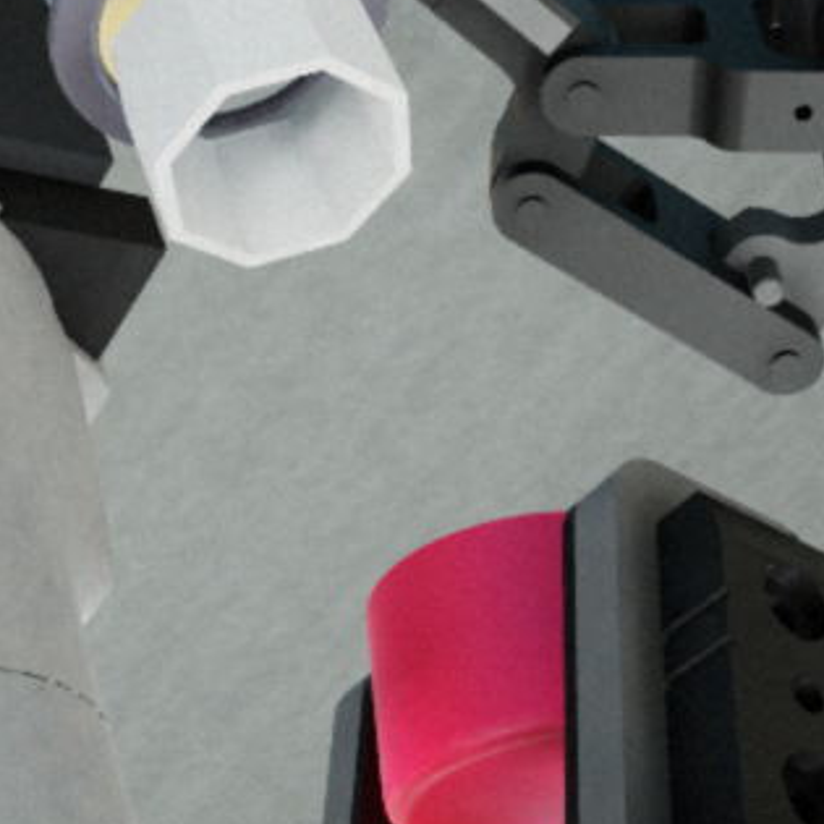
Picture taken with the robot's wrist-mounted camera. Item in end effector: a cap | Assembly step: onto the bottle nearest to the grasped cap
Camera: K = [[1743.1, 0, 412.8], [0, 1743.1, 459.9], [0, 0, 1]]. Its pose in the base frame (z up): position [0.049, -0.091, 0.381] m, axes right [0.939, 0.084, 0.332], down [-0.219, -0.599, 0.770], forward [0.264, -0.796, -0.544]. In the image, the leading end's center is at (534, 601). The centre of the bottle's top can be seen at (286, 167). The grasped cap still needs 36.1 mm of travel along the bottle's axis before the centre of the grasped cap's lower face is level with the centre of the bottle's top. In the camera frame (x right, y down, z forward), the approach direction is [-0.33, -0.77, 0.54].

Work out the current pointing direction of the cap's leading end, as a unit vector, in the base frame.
[0.23, 0.05, -0.97]

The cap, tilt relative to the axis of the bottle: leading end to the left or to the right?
Right

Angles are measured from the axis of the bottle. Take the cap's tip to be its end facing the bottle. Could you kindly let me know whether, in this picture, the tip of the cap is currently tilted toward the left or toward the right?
The tip is tilted toward the right.

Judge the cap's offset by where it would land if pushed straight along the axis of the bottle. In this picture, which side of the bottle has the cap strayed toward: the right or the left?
It has strayed toward the right.

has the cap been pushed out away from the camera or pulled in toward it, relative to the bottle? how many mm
pushed out away from the camera, 24.5 mm

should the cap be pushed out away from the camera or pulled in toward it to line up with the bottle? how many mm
pulled in toward the camera, 24.5 mm

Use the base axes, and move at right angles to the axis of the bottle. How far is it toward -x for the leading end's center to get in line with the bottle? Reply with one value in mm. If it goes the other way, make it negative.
12.3

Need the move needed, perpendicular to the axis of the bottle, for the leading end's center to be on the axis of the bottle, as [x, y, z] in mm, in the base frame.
[-12.3, 21.6, 0.0]

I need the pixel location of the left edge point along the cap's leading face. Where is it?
(371, 635)

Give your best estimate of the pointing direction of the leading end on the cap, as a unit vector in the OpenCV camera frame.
[-0.10, -0.83, 0.55]

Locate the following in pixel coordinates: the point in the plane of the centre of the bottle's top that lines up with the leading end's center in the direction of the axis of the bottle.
(399, 305)

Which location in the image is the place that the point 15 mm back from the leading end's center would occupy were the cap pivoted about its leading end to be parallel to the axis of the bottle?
(600, 748)
